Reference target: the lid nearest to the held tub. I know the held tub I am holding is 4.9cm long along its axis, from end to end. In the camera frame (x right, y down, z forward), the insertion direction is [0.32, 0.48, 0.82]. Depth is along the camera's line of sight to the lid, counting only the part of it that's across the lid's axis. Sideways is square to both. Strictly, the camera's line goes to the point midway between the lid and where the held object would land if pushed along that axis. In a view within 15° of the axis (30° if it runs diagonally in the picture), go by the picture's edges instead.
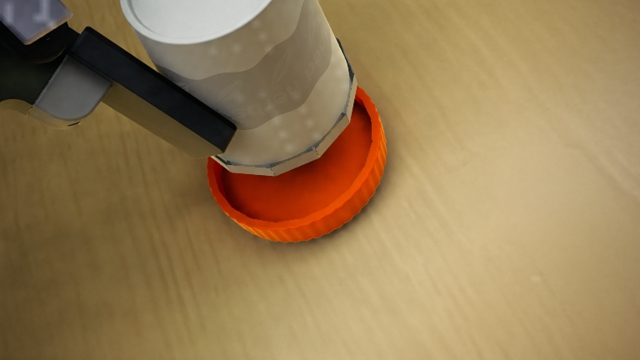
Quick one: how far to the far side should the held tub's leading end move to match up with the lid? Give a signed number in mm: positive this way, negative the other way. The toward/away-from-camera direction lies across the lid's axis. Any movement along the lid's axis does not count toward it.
-4.1
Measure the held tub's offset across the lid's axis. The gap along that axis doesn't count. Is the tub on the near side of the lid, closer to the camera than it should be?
No
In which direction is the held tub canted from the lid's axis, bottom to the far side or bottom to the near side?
far side
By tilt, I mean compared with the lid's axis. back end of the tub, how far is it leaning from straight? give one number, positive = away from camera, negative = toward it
-6°
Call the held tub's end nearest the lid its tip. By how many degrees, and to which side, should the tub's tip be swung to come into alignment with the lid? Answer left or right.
3 degrees, right
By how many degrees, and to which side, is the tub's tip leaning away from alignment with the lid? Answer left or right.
3 degrees, left
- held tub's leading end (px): (272, 98)
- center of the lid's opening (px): (290, 145)
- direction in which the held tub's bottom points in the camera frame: [0.22, 0.43, 0.88]
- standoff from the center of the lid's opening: 15.4 mm
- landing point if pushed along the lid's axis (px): (292, 130)
